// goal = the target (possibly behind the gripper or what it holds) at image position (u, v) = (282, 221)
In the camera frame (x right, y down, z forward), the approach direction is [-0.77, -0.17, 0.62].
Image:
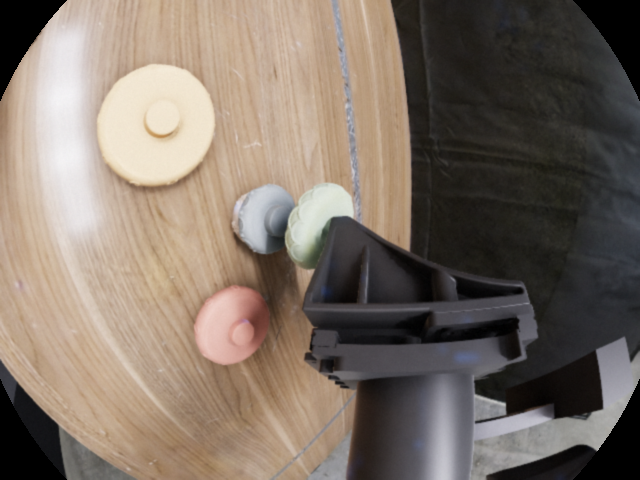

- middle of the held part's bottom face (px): [314, 223]
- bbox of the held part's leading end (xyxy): [283, 184, 338, 260]
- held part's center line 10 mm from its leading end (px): [324, 228]
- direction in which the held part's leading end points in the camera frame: [-0.76, -0.37, 0.54]
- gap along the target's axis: 2.96 cm
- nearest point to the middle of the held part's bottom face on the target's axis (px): [309, 226]
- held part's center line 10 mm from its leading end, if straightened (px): [324, 225]
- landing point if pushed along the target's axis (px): [287, 219]
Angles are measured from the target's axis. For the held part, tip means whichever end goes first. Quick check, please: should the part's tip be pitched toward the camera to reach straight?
No
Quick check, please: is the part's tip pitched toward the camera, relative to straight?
Yes
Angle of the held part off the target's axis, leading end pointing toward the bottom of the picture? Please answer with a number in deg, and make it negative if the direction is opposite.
-11.5
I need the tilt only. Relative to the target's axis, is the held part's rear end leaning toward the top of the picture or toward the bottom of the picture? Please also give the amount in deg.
down, 11.5°
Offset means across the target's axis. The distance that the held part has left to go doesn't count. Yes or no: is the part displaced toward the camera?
No
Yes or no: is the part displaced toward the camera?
No
